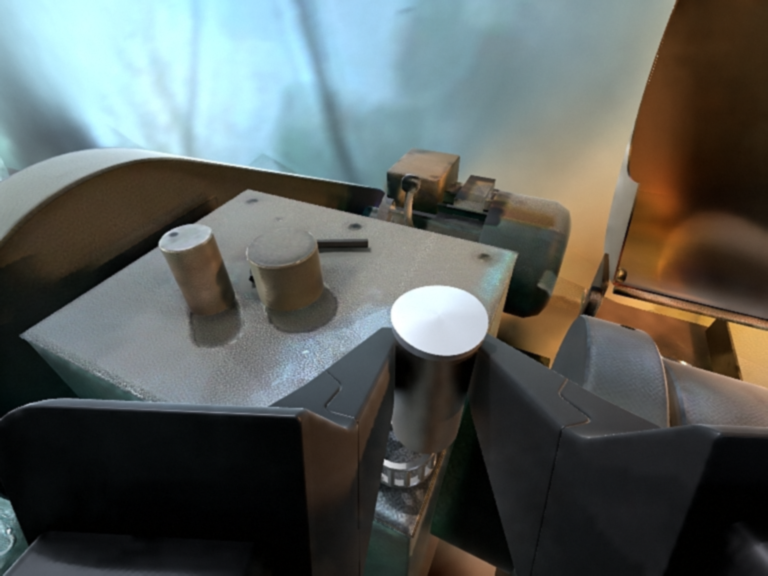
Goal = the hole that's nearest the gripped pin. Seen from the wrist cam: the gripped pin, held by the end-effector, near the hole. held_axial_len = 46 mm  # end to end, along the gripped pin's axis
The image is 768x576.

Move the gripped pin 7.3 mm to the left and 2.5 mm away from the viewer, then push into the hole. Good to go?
Yes. It's already straight, so go ahead.
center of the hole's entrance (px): [400, 432]
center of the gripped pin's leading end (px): [424, 422]
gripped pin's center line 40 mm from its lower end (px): [436, 332]
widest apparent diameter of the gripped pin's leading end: 67 px
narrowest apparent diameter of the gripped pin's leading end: 60 px
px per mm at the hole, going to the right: 3.1
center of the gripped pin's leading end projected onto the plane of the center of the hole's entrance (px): [423, 441]
